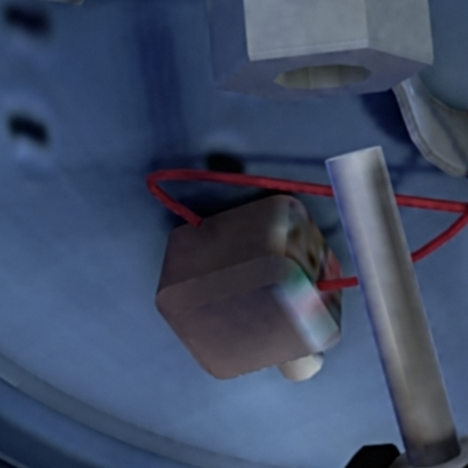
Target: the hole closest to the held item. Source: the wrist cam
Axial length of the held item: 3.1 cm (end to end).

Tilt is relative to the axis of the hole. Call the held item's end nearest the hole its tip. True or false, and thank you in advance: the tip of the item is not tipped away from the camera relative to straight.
True
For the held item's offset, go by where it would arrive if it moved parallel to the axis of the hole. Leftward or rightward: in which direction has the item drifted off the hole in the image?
Rightward
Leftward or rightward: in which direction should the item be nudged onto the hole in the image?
Leftward
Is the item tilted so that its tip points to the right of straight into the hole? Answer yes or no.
no
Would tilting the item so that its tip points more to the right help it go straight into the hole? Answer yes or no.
yes
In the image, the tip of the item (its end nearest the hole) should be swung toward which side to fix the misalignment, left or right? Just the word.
right
